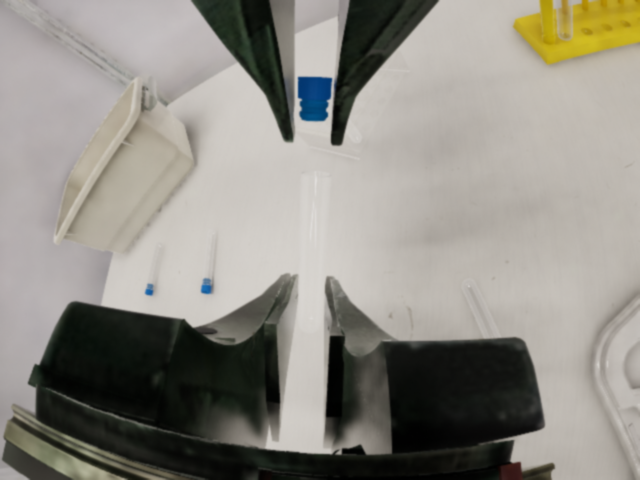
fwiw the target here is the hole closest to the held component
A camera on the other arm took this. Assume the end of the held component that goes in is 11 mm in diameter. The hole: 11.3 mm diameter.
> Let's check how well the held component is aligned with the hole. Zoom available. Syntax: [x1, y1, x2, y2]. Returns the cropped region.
[230, 30, 410, 210]
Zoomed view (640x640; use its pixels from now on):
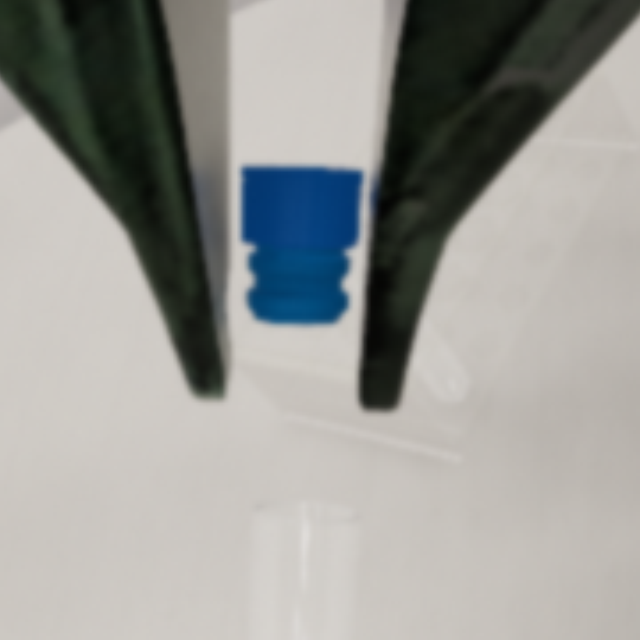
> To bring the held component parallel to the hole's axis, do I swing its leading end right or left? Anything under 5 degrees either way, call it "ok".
ok
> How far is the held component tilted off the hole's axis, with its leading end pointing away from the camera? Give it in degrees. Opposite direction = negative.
8
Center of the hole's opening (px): (306, 511)
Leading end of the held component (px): (296, 318)
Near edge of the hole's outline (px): (306, 520)
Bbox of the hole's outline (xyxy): [255, 502, 357, 520]
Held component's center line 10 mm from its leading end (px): (300, 228)
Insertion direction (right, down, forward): [-0.05, 0.92, 0.38]
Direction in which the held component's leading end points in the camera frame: [-0.04, 0.87, 0.50]
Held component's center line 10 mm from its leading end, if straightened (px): (301, 228)
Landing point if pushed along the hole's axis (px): (288, 509)
